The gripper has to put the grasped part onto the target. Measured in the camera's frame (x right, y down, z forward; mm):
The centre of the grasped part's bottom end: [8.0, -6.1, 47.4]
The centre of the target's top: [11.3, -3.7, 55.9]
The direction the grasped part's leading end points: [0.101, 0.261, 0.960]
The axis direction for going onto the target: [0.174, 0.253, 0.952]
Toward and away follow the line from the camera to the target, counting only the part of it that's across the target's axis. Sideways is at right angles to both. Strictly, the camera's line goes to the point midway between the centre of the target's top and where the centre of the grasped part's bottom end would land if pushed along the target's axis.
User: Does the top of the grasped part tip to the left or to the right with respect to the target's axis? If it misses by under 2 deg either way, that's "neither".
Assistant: Right

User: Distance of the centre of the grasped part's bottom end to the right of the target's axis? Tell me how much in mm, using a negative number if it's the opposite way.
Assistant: -1.7

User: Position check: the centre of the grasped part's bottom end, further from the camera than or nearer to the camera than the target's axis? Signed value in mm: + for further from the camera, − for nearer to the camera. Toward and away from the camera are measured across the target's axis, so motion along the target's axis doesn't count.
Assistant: 0.1

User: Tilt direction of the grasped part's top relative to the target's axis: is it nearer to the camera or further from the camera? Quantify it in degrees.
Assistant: Further, 1 deg
